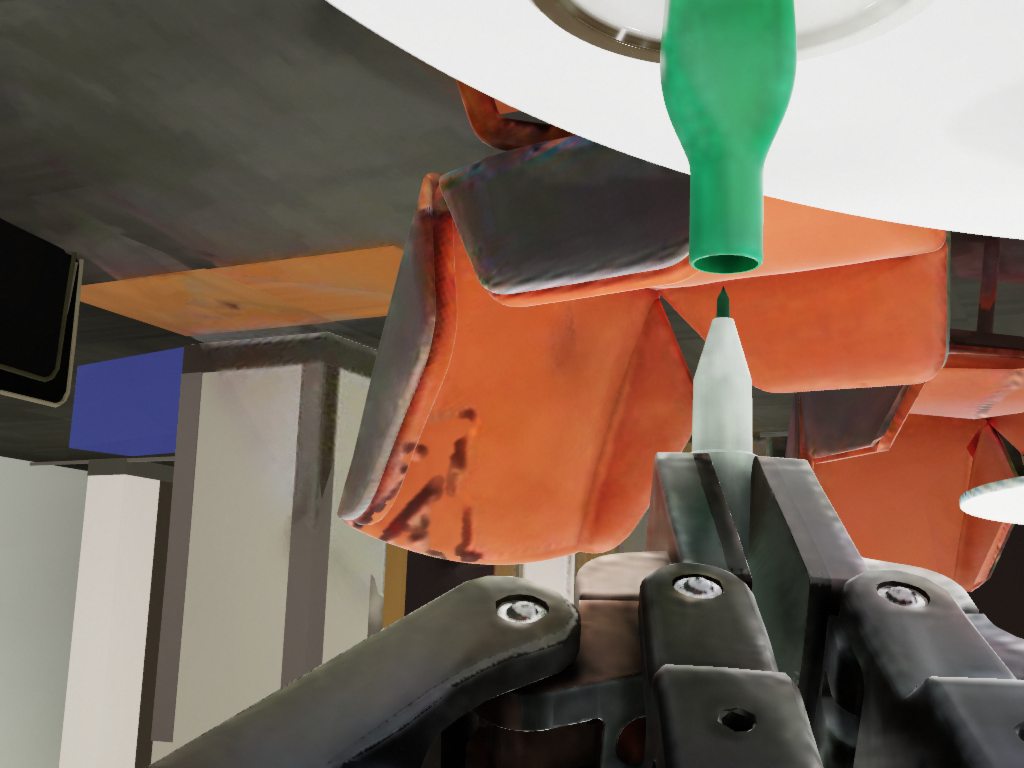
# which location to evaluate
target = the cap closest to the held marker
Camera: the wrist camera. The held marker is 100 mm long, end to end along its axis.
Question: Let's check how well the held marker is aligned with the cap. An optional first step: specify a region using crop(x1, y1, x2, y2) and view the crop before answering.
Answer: crop(620, 220, 910, 510)
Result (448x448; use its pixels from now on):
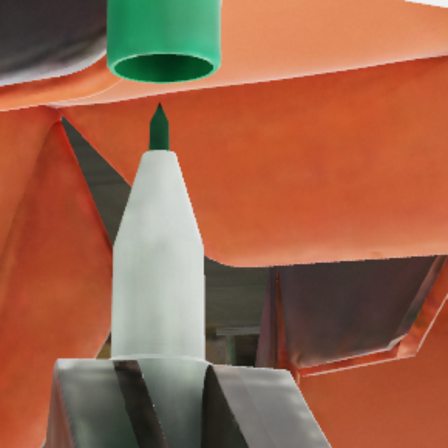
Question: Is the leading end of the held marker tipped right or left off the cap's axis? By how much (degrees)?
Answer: 0°
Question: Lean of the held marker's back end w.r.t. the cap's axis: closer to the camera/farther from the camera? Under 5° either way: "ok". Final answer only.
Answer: ok
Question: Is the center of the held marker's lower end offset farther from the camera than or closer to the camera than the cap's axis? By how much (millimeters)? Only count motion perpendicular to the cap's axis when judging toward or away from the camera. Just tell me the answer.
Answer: Closer, 1.8 mm
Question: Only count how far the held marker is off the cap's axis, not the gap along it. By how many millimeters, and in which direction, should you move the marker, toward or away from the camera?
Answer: 1.8 mm away from the camera
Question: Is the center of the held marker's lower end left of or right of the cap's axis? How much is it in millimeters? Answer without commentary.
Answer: Left, 0.4 mm
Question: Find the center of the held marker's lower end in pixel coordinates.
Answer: [159, 101]
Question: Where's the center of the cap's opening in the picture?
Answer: [163, 68]
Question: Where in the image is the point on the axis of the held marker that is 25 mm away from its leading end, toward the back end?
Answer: [157, 365]
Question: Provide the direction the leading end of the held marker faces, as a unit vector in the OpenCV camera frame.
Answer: [0.04, -0.98, 0.18]
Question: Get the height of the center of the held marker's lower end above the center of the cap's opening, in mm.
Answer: 3.8 mm
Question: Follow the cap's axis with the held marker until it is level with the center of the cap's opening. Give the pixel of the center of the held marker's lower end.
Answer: [159, 62]
